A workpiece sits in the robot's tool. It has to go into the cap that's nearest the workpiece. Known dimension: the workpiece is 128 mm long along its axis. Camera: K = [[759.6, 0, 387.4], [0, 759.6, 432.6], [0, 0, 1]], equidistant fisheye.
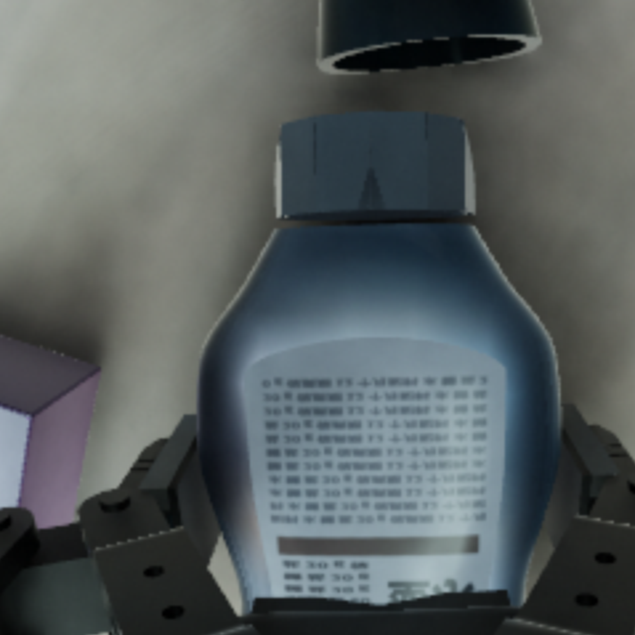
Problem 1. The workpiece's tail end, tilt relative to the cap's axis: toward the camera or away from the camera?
toward
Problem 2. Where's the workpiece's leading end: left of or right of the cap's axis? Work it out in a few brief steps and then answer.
Leading end at (373, 127), cap at (428, 55)
Gap along the axis ≈ 12.2 mm
Pushed straight in, it lands at (364, 61)
Its miss has a component of 64.4 px left
Scale that way ≈ 5.66 px/mm
Offset = 64.4 / 5.66 = 11.4 mm
Answer: left
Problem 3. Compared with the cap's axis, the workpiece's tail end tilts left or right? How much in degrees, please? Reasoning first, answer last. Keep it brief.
Leading end at (373, 127)
50 mm back along its center line: (378, 403)
If it were straight, that would be at (405, 393)
The difference has a component of 26.1 px left
At about 5.35 px/mm, that's 26.1 / 5.35 = 4.9 mm
Its tail end leans asin(4.9 / 50) = 6° that way, so its leading end points right
Answer: 6 degrees left
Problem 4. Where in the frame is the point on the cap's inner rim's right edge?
(525, 47)
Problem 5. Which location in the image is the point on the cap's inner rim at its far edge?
(426, 67)
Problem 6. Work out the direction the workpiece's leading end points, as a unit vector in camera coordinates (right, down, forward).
[-0.02, -0.97, -0.23]
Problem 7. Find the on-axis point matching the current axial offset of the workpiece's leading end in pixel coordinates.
(436, 120)
